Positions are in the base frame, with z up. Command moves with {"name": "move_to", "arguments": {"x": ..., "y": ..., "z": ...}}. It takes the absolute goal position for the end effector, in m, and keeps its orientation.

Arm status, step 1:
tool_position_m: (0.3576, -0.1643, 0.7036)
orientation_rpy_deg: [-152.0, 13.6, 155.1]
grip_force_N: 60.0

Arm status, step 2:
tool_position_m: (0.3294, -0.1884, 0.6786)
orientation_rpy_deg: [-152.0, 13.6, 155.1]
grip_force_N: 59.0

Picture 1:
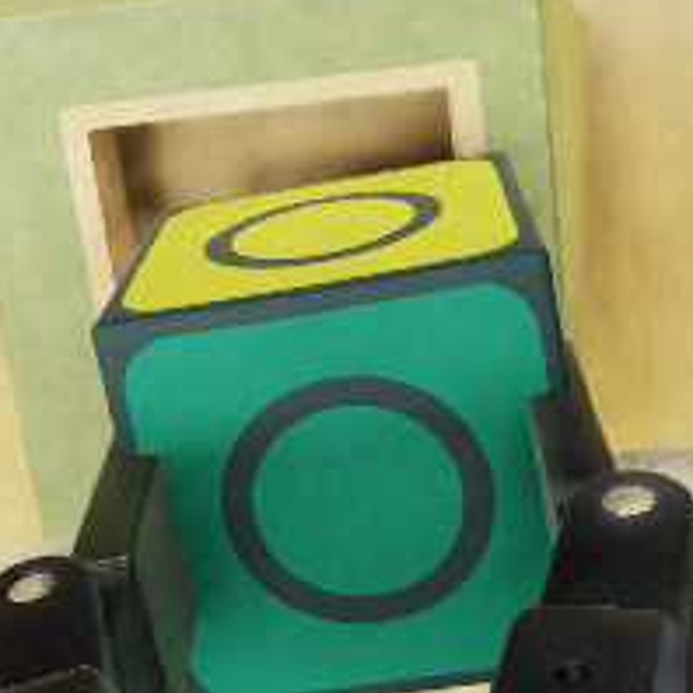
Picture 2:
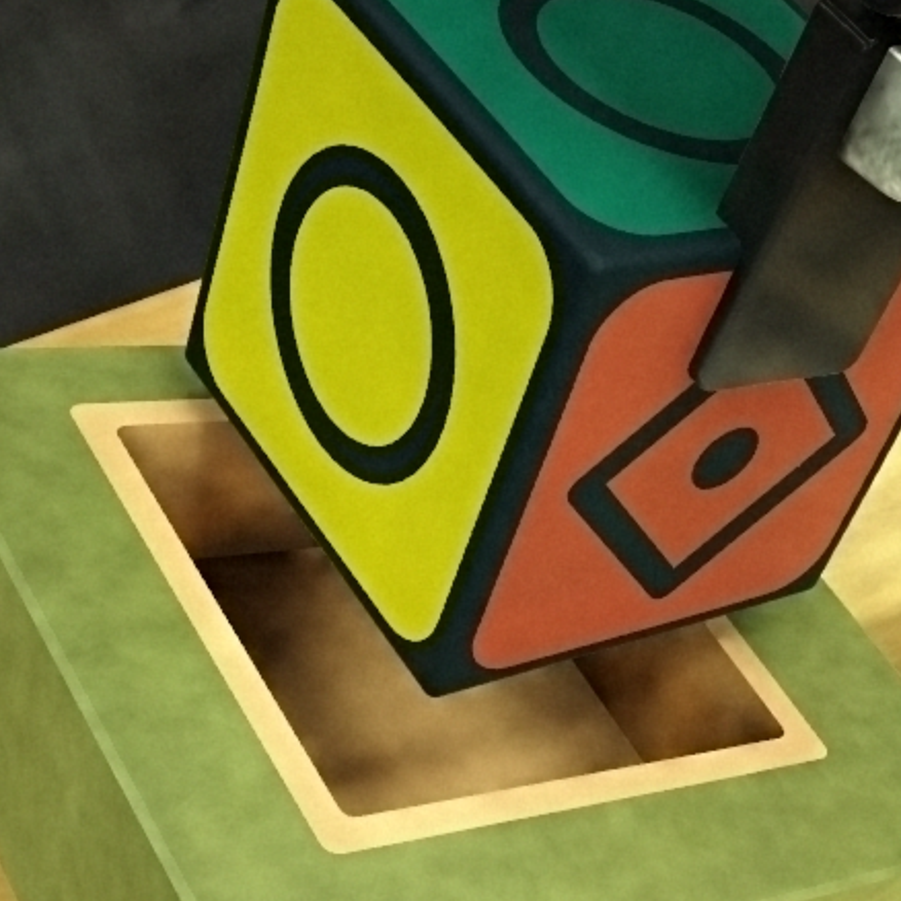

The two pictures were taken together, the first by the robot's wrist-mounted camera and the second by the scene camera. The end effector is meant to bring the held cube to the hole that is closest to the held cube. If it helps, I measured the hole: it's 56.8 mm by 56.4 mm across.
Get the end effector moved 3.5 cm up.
{"name": "move_to", "arguments": {"x": 0.3294, "y": -0.1884, "z": 0.7136}}
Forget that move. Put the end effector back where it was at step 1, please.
{"name": "move_to", "arguments": {"x": 0.3576, "y": -0.1643, "z": 0.7036}}
